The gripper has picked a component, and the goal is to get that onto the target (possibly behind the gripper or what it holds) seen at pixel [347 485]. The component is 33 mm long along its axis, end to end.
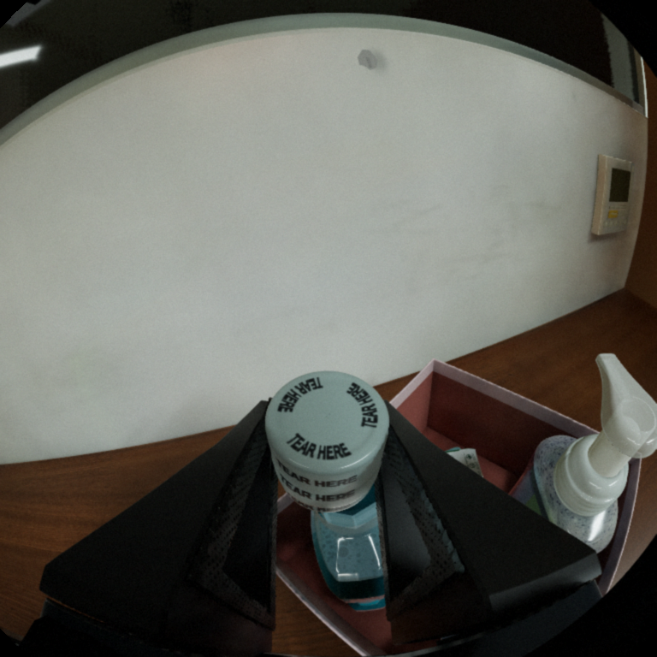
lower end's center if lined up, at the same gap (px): [344, 472]
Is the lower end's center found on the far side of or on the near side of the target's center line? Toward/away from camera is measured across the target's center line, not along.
far side
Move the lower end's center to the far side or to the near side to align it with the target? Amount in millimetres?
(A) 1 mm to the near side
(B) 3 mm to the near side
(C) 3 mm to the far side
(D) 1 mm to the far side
B
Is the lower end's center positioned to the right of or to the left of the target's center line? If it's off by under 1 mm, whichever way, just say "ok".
left
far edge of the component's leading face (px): [318, 429]
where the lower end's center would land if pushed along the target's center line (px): [331, 482]
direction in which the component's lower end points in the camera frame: [0.00, 0.77, 0.64]
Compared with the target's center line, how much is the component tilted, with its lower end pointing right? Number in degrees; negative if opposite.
-7
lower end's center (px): [327, 468]
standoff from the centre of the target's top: 10 mm
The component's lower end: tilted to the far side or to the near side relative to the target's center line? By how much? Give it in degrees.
7 deg to the far side
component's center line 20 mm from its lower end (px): [327, 439]
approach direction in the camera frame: [0.14, 0.82, 0.56]
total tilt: 10 deg
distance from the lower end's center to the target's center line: 6 mm
